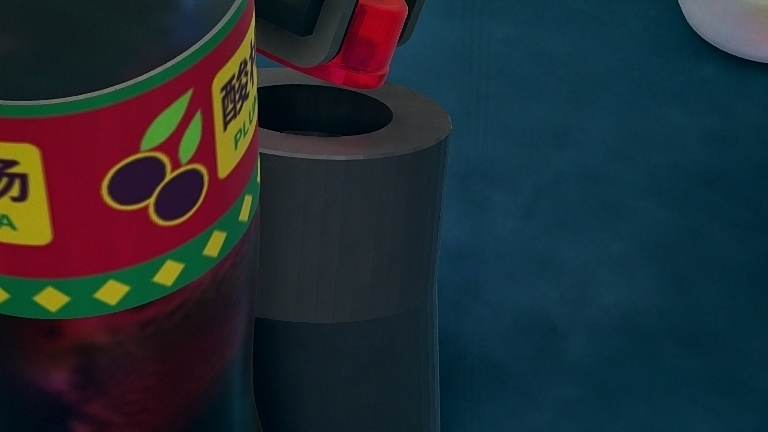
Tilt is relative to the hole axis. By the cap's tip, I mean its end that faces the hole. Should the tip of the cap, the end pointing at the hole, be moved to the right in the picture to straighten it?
Yes
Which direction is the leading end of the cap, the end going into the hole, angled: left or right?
left
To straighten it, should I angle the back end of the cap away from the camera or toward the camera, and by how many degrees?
Toward the camera, 2 degrees
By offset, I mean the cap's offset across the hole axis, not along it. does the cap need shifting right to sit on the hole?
yes
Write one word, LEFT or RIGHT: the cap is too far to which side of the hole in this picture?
LEFT
